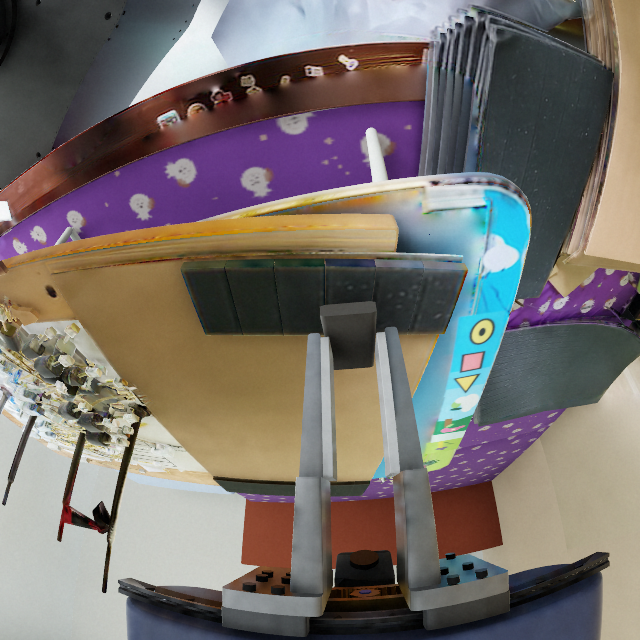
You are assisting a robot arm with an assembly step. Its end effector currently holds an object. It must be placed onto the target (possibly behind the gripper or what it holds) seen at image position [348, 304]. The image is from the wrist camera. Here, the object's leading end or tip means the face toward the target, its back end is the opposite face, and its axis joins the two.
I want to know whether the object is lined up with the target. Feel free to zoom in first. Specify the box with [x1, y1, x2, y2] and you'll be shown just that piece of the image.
[260, 220, 450, 410]
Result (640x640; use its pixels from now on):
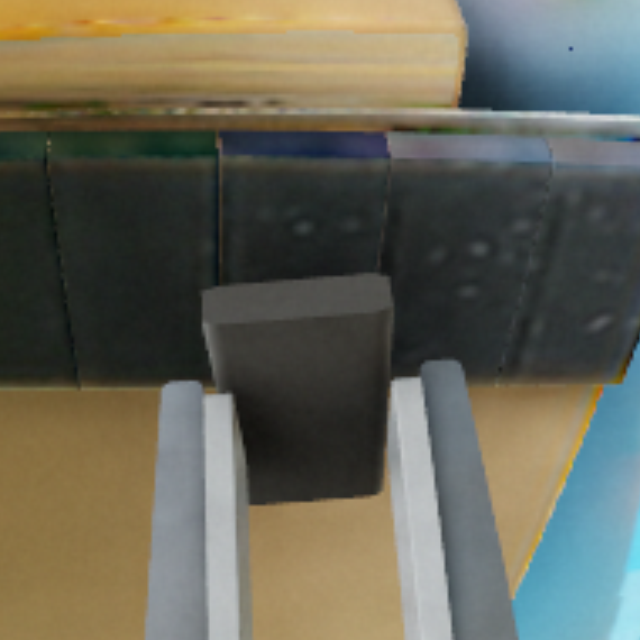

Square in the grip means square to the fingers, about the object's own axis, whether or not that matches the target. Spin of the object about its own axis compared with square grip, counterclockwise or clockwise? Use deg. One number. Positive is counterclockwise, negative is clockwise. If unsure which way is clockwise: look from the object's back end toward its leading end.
0

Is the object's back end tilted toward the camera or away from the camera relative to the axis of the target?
Away

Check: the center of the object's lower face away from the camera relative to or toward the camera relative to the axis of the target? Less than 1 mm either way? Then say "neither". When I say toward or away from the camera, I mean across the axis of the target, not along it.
neither

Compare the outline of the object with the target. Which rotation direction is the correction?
Clockwise

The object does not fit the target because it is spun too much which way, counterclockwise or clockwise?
counterclockwise
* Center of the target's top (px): [297, 283]
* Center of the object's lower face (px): [303, 388]
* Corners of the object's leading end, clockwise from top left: [201, 286], [388, 271], [379, 464], [239, 474]
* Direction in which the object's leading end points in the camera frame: [-0.02, -0.83, 0.56]
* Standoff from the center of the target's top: 17.3 mm
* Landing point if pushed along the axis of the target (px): [294, 283]
